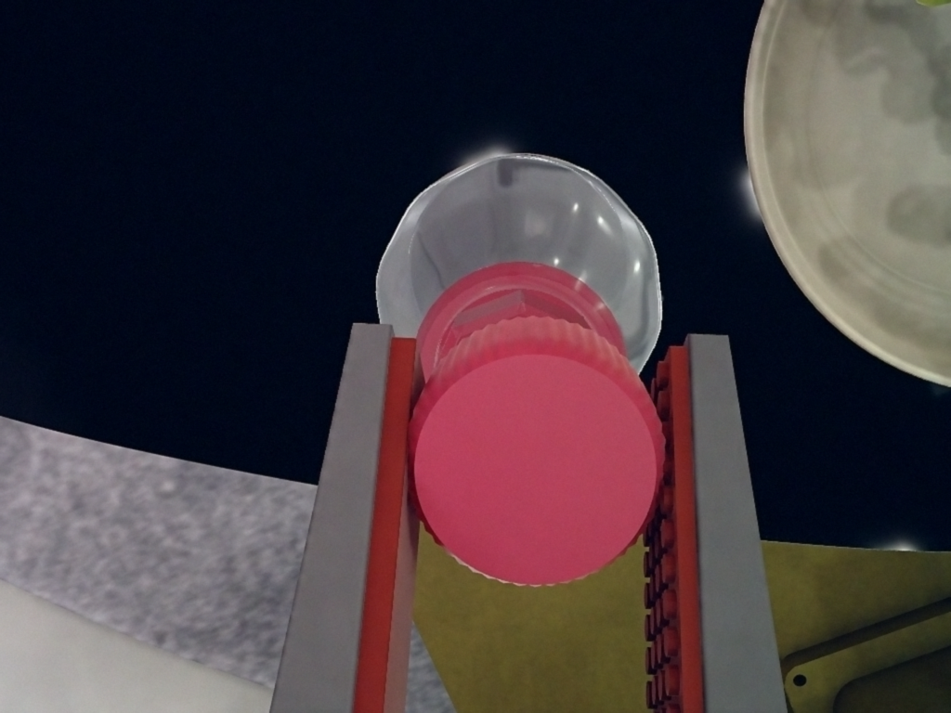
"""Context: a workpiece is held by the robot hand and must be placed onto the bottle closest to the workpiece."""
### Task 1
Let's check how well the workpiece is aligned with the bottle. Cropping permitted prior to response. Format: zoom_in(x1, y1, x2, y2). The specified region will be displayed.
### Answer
zoom_in(350, 190, 760, 600)
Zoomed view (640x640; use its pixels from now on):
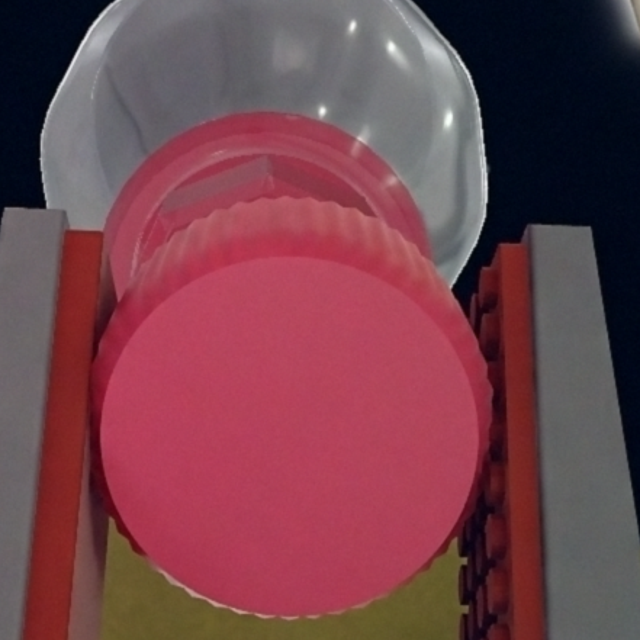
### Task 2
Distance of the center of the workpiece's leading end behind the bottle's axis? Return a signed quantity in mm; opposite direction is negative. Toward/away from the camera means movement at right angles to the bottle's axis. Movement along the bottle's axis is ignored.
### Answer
3.8
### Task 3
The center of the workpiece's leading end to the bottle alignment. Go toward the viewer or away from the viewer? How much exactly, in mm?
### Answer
3.8 mm toward
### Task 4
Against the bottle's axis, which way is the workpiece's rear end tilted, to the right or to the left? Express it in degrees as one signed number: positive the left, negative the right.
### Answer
1
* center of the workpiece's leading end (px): [287, 378]
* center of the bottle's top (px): [264, 323]
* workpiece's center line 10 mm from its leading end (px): [287, 415]
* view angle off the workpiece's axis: 16°
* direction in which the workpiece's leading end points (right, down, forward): [0.06, -0.20, 0.98]
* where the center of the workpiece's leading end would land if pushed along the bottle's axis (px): [286, 366]
